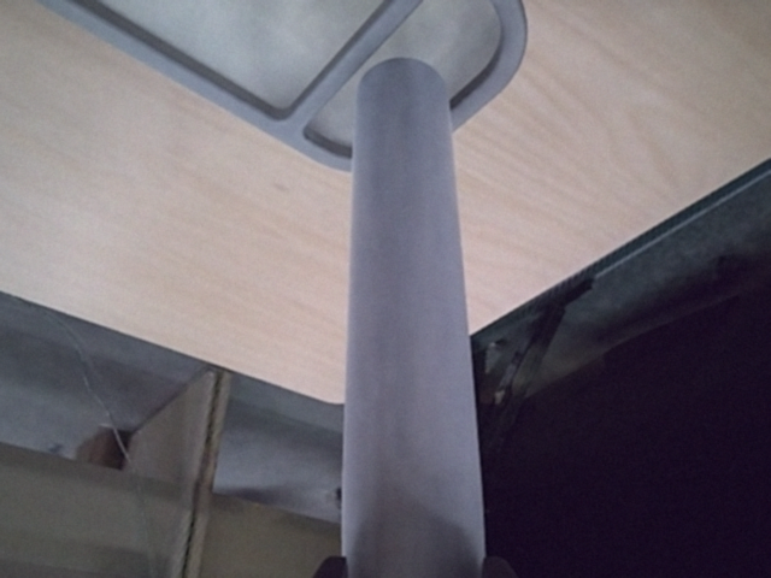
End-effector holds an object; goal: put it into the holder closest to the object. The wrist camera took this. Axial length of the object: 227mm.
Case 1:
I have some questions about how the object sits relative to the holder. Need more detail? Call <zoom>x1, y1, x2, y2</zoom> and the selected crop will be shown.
<zoom>180, 0, 590, 410</zoom>
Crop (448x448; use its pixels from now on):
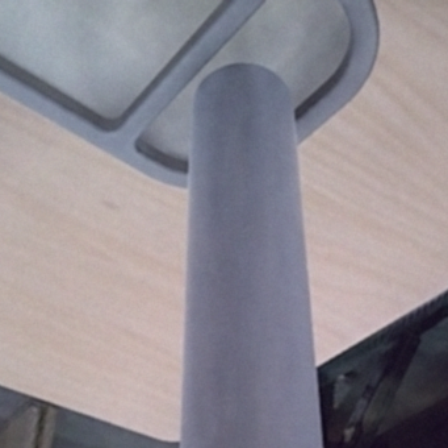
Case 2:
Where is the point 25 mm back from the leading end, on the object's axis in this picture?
(243, 173)
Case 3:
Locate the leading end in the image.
(242, 102)
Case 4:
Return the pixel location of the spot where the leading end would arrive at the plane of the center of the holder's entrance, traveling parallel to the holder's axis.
(242, 92)
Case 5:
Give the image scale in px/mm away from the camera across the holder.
3.3
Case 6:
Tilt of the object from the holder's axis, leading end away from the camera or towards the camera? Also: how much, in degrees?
1° away
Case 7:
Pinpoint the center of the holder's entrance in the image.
(249, 98)
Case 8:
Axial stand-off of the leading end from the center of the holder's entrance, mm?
3.9 mm
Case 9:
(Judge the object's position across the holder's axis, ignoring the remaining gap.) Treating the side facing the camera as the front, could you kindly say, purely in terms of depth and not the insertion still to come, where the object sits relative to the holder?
In front of it
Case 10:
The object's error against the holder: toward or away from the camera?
Toward
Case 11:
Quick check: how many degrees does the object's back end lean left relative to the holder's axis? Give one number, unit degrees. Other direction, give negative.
-1
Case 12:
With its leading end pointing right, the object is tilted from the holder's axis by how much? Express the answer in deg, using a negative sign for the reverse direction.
-1
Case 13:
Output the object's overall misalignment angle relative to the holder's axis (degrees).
2
